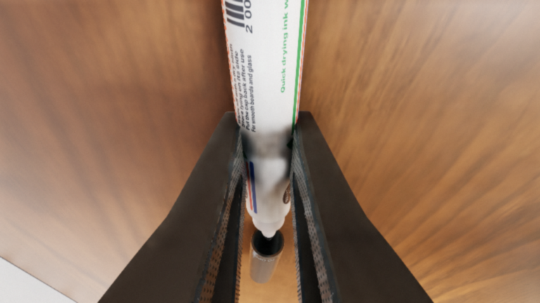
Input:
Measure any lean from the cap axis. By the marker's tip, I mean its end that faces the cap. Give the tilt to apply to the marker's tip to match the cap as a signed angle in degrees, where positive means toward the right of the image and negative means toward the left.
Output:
-6°

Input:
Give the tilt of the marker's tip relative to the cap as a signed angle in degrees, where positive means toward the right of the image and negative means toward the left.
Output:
+6°

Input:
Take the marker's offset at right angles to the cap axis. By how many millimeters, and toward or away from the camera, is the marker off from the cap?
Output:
2 mm toward the camera.
